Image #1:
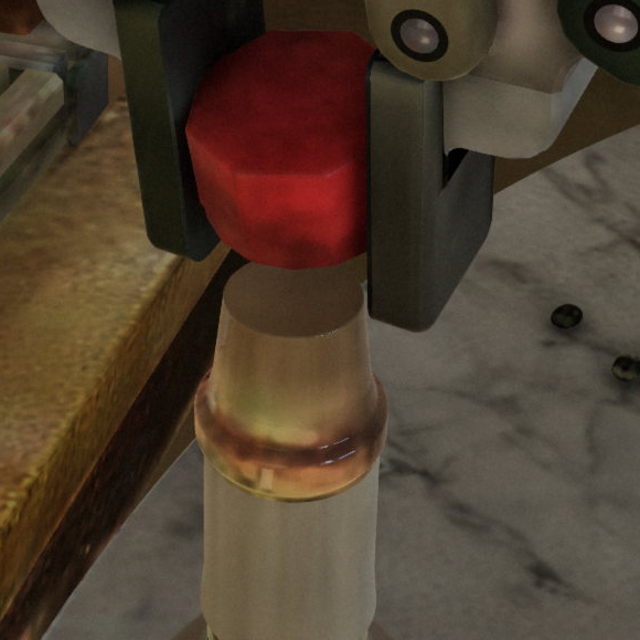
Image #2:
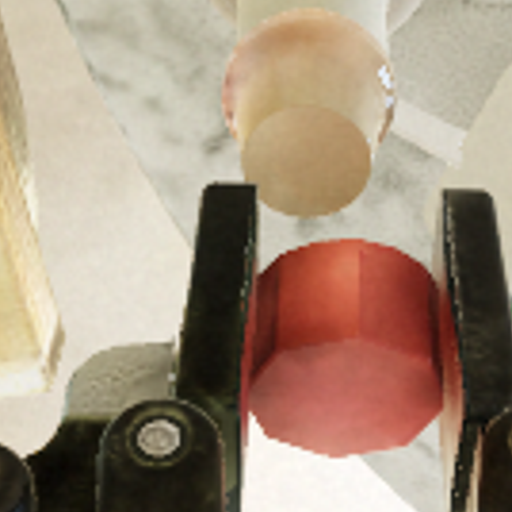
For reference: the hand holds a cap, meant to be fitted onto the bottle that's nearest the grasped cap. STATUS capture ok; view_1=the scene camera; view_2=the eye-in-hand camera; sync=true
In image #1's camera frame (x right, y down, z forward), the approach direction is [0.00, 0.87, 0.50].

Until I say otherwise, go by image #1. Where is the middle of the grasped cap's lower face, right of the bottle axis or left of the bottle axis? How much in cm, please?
right, 0.2 cm
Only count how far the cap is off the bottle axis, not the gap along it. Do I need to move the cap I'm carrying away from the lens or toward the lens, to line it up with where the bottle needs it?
I need to move it away from the lens.
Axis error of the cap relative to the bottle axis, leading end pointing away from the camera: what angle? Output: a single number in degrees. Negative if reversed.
13
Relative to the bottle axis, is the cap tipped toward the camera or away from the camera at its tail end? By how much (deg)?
toward, 13°
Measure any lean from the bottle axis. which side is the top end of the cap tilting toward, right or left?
left
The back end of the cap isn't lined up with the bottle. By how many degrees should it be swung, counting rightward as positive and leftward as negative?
+6°
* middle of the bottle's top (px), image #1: (293, 293)
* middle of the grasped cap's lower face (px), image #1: (308, 189)
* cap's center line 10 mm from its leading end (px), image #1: (300, 127)
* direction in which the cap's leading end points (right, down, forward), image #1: [0.12, 0.72, 0.68]
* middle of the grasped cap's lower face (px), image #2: (345, 304)
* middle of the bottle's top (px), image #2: (307, 163)
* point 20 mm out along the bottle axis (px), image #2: (303, 244)
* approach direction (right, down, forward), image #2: [-0.01, -0.48, 0.88]
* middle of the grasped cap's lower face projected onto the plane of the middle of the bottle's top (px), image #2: (344, 211)
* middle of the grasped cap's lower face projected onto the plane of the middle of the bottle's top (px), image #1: (305, 338)
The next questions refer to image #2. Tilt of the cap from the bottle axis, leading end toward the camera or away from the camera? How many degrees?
toward, 15°
